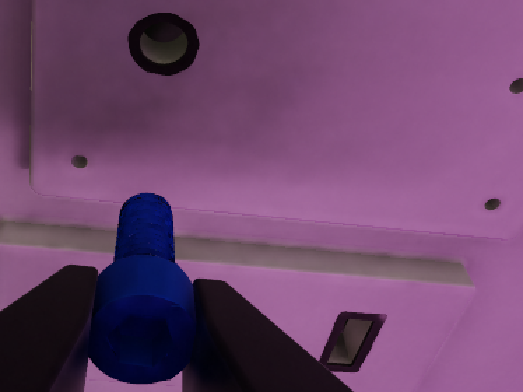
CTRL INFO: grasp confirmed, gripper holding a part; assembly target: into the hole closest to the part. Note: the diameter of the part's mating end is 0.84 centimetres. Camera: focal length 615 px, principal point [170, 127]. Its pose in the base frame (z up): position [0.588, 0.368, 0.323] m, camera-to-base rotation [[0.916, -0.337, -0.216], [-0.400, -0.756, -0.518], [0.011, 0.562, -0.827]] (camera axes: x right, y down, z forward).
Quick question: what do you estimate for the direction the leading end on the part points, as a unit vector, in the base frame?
[-0.11, -0.18, -0.98]

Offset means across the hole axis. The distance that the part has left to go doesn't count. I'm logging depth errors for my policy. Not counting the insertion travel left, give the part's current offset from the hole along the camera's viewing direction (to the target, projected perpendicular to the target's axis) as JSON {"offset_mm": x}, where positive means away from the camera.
{"offset_mm": 14}

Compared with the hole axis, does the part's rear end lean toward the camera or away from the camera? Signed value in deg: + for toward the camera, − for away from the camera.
+12.2

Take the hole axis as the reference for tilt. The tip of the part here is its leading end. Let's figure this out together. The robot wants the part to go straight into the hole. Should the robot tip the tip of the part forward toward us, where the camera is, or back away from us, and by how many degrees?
Forward toward us, 12.2 degrees.

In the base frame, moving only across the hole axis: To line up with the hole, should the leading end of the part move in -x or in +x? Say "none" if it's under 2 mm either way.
+x

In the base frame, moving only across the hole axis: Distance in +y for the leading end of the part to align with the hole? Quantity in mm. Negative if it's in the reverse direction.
+12
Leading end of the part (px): [146, 215]
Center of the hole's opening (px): [163, 44]
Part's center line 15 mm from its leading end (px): [146, 273]
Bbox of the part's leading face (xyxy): [119, 192, 172, 239]
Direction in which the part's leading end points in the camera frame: [-0.04, -0.37, 0.93]
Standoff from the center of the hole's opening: 30 mm
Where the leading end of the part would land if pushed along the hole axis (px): [149, 111]
